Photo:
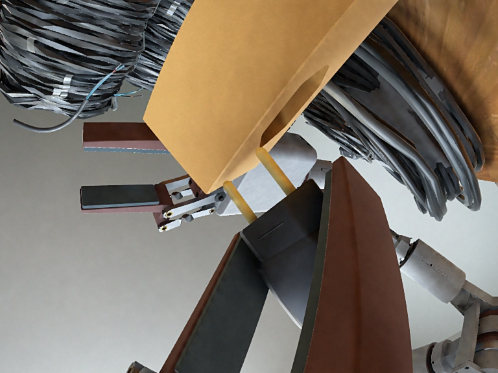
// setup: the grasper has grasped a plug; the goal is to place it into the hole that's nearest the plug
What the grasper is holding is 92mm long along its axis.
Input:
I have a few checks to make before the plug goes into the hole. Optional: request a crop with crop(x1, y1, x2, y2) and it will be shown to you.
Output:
crop(90, 20, 370, 300)
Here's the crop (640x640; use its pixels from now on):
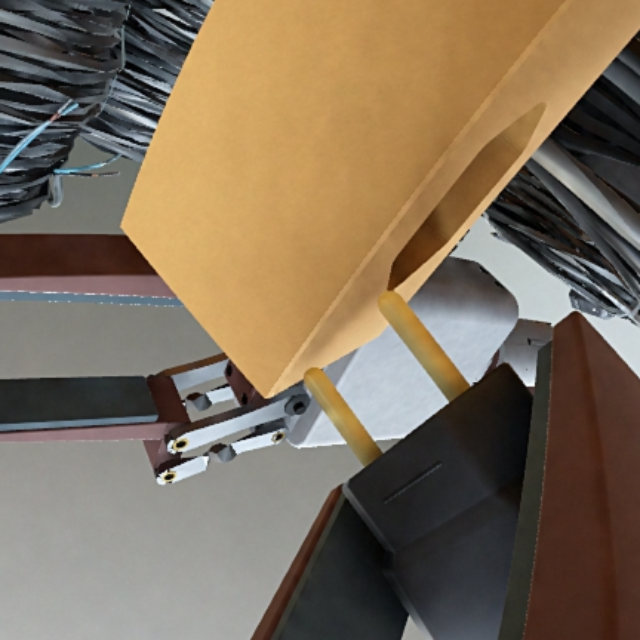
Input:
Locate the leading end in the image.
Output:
(343,334)
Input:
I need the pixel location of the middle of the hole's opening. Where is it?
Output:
(462,201)
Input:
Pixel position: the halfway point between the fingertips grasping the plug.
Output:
(477,460)
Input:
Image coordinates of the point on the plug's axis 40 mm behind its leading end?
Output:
(500,545)
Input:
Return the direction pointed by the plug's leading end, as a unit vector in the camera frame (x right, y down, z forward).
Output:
[-0.59, -0.79, 0.16]
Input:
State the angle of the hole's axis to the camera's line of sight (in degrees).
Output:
77 degrees
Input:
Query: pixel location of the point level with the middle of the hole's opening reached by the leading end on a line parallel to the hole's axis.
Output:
(333,323)
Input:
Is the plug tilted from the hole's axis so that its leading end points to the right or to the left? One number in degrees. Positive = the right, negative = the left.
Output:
6
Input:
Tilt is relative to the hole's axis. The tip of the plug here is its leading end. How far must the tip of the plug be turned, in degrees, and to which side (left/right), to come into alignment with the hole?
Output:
6 degrees, left
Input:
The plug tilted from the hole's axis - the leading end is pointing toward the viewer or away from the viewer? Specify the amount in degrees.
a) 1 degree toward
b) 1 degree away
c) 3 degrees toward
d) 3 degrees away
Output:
d
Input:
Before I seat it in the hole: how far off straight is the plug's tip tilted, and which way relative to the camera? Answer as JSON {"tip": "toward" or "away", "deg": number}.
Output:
{"tip": "away", "deg": 3}
